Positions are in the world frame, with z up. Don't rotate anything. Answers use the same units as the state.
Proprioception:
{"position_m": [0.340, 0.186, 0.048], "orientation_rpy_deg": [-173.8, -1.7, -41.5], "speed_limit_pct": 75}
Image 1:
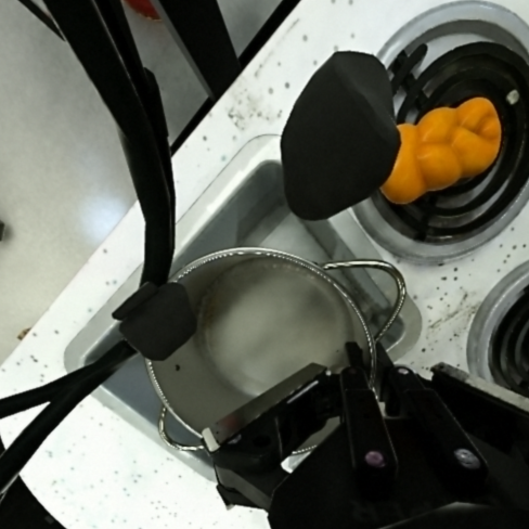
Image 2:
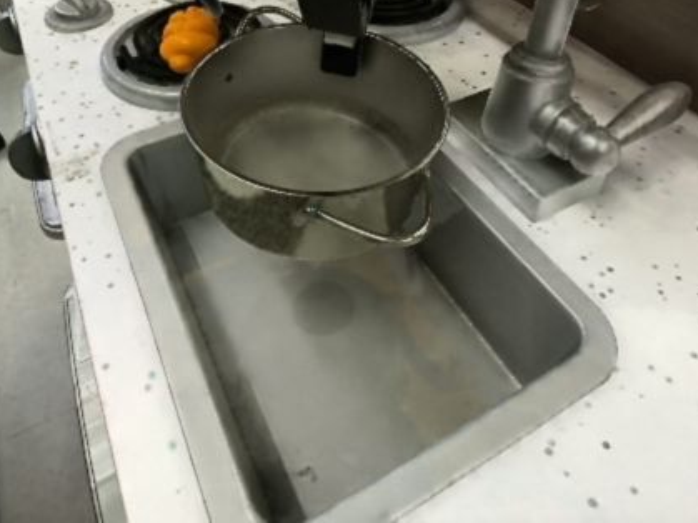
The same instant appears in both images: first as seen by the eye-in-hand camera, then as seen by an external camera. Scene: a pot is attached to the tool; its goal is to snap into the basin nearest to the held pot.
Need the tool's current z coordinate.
0.048
